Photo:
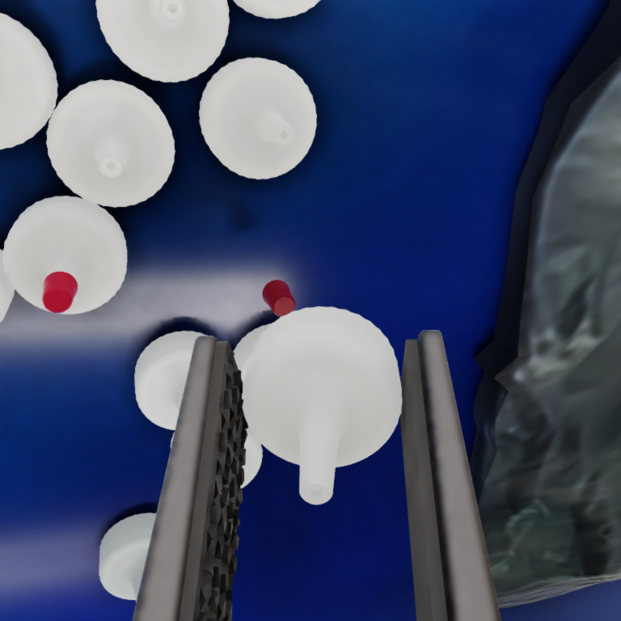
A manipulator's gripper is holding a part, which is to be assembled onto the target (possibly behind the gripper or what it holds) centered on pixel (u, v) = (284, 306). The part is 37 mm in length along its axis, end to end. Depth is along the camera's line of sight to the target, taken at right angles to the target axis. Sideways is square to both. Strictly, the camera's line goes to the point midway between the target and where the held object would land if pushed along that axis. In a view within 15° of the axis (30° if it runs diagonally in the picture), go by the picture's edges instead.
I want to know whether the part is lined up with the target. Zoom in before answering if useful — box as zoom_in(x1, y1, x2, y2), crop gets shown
zoom_in(220, 200, 480, 460)
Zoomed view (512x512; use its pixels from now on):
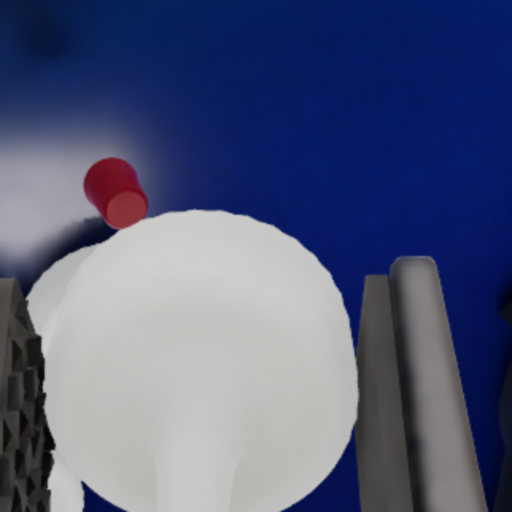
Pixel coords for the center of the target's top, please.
[126, 210]
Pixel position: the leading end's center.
[202, 340]
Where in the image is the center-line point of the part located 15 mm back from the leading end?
[198, 419]
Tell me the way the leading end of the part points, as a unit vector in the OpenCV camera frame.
[0.05, -0.43, 0.90]
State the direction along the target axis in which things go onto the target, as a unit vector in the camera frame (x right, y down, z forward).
[-0.29, -0.41, 0.86]
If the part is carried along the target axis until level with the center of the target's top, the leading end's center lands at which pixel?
[124, 208]
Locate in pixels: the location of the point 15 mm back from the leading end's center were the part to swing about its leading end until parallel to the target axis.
[247, 415]
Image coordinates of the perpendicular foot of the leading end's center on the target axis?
[205, 341]
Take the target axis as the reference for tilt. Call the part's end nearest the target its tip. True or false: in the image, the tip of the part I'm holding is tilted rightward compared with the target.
True
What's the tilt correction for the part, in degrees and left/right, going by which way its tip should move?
17° left
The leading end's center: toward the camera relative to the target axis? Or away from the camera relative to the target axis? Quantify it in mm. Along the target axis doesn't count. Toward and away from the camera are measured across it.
0 mm
